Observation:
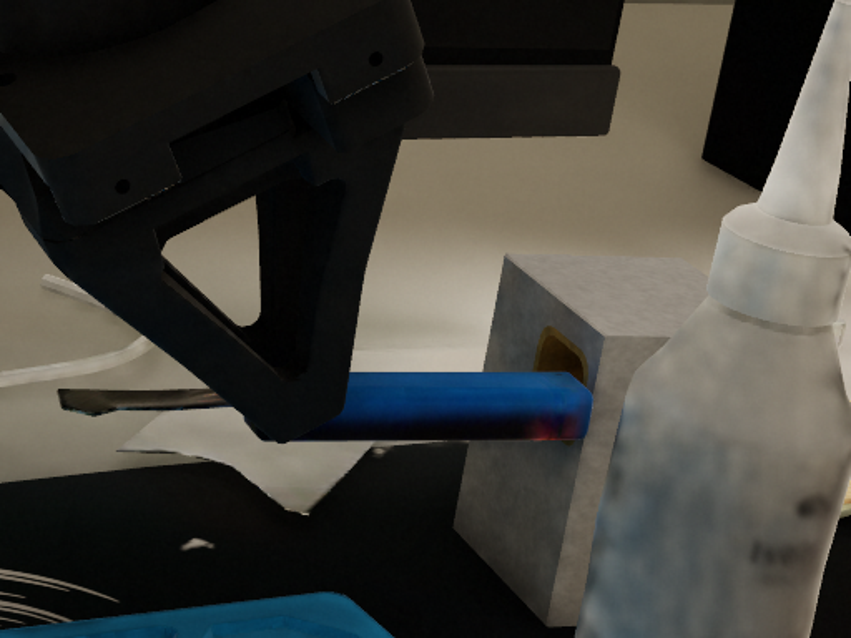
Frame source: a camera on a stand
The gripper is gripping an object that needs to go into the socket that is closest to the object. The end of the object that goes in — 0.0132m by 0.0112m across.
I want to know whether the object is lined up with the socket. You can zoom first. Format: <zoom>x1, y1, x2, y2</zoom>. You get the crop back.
<zoom>380, 270, 700, 590</zoom>
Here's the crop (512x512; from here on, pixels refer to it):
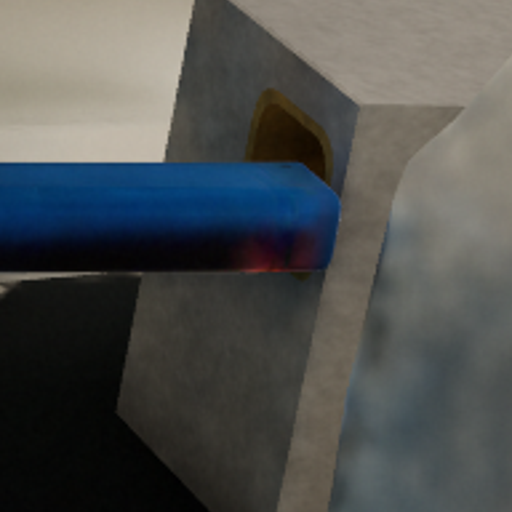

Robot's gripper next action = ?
Move the object 4 mm toward the top of the picture and 11 mm to the far side. Then push it straight in.

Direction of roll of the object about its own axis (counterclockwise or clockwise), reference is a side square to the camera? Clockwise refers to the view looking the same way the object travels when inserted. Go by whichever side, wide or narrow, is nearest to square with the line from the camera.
clockwise
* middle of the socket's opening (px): (284, 182)
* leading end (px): (321, 216)
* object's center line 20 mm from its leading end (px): (181, 216)
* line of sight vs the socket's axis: 61 degrees
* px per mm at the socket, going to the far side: 3.7
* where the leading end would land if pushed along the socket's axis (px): (326, 216)
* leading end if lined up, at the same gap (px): (279, 182)
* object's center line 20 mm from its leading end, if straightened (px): (180, 216)
